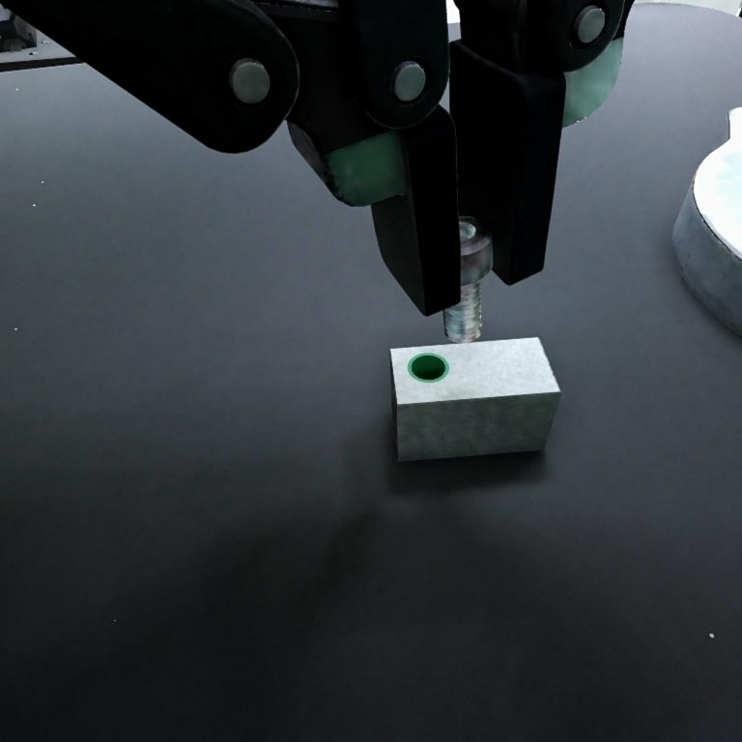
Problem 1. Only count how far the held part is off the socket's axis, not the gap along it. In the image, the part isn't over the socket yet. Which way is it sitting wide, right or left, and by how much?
Right, 7.3 mm
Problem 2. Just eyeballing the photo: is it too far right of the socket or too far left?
It's too far right.
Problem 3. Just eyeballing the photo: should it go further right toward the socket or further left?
It should go further left.
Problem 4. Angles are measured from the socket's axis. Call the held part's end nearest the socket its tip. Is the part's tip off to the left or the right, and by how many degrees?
The right, 7°
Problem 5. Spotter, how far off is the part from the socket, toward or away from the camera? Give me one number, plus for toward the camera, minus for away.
+5.8 mm
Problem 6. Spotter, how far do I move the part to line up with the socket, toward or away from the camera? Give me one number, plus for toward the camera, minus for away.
-5.8 mm
